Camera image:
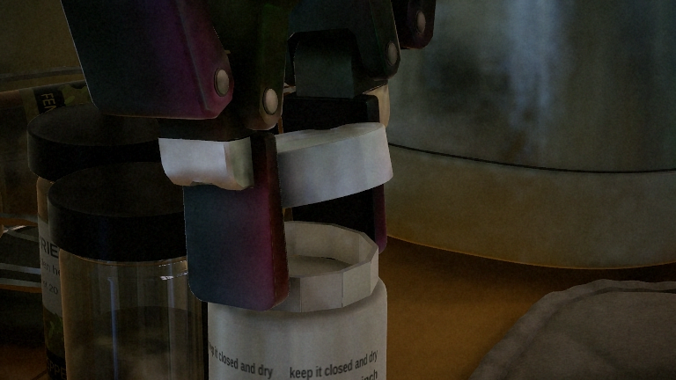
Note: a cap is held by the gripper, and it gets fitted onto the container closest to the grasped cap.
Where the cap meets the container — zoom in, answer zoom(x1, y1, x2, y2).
zoom(230, 40, 520, 330)
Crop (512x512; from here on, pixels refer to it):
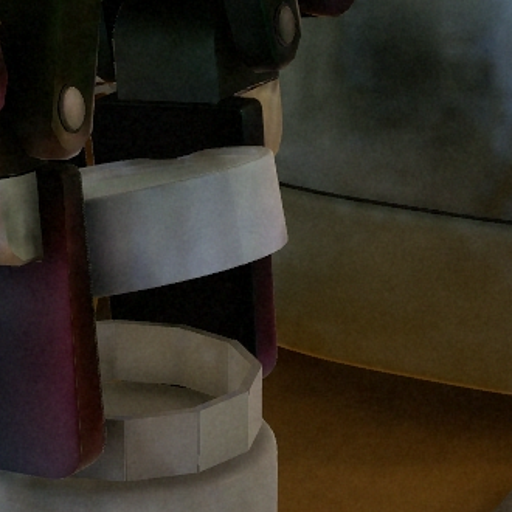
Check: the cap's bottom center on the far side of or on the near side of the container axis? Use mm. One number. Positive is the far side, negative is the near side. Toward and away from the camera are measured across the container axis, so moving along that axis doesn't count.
-0.5
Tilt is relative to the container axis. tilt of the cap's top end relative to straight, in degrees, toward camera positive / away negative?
-11°
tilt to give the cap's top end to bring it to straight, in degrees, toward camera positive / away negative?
+11°
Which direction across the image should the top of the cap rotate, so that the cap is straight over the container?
Right
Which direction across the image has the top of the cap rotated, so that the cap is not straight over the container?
Left
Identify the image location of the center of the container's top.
(119, 368)
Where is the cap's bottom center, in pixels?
(124, 271)
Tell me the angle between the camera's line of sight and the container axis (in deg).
69 degrees
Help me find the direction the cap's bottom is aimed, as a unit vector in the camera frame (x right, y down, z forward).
[0.18, 0.98, 0.13]
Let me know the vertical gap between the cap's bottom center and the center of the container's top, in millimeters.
13.1 mm
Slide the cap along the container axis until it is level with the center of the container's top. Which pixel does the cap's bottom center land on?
(124, 369)
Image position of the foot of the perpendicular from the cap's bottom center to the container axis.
(119, 269)
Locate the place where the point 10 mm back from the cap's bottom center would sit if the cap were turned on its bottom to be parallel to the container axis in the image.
(124, 194)
